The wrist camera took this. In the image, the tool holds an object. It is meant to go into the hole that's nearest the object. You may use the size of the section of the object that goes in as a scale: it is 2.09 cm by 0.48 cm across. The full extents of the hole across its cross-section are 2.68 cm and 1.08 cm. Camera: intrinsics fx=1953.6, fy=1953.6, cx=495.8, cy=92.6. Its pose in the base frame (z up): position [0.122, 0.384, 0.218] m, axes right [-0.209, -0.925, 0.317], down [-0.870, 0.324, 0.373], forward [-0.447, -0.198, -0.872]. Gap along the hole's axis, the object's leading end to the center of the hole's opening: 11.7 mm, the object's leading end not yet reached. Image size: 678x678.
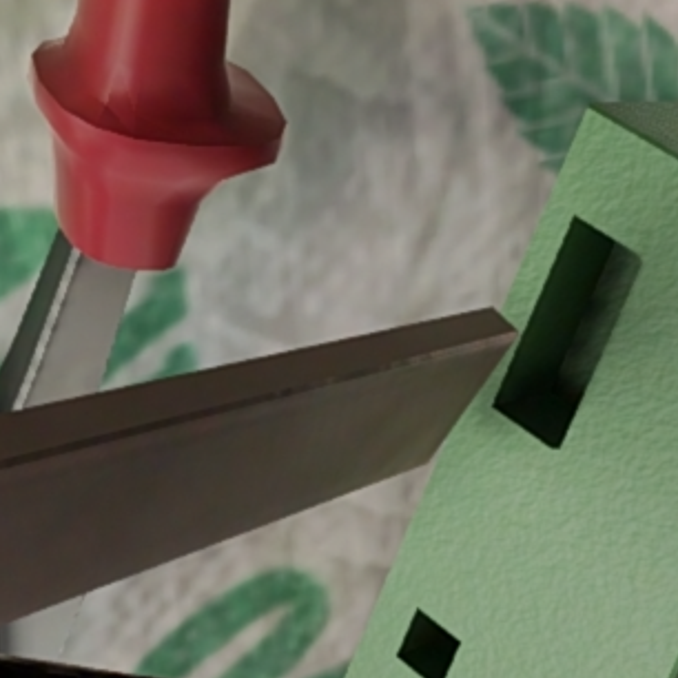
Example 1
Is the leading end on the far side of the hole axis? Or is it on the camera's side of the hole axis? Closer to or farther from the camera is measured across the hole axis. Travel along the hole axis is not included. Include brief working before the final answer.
Leading end at (460, 386), hole at (566, 334)
Gap along the axis ≈ 11.7 mm
Pushed straight in, it lands at (515, 373)
Its miss has a component of 57.8 px away from the camera
Scale that way ≈ 6.95 px/mm
Offset = 57.8 / 6.95 = 8.3 mm
Final answer: far side
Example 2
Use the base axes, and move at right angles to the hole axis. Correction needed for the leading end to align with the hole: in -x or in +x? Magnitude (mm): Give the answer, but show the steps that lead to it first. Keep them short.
Move down in the image ≈ -3.3 mm, along [-0.83, 0.14, 0.55]
Move away from the camera ≈ -8.3 mm, along [-0.29, 0.72, -0.63]
x: -3.3 × -0.83 + -8.3 × -0.29 = 5.1 mm
Final answer: +x, 5.1 mm
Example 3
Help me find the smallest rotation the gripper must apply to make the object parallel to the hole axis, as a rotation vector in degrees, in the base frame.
[-6, 2, 2]
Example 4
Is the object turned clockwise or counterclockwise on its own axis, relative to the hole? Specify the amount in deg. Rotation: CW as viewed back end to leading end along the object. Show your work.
Across its leading end, its midline runs from (446, 372) to (475, 400)
Matched to the hole, that would run from (444, 376) to (477, 397)
So it's rolled about 11° clockwise
Final answer: clockwise, 11°
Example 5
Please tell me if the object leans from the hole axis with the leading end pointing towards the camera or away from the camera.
away
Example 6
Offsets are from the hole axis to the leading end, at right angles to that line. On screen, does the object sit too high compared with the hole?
No
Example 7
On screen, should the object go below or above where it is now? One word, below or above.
above
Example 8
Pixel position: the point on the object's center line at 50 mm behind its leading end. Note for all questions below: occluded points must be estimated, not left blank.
(208, 463)
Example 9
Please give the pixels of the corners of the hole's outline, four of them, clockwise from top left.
(574, 214), (644, 258), (558, 453), (491, 406)
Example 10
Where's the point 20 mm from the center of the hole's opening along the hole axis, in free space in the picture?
(471, 354)
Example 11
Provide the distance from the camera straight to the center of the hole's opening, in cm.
23.5 cm
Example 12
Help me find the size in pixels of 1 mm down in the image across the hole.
8.4
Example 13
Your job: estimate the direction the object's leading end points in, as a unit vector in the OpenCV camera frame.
[0.46, -0.01, 0.89]
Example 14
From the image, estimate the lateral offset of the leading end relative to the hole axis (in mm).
8.9 mm
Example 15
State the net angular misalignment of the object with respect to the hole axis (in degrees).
6°
